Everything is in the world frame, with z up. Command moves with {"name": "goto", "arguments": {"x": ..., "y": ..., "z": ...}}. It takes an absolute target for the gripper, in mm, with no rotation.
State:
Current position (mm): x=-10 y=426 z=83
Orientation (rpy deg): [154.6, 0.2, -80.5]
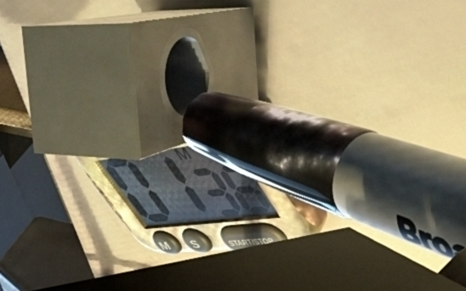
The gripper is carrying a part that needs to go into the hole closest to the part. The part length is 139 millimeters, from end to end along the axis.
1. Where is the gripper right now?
x=-10 y=426 z=83
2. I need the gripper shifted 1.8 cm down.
{"name": "goto", "arguments": {"x": -10, "y": 426, "z": 65}}
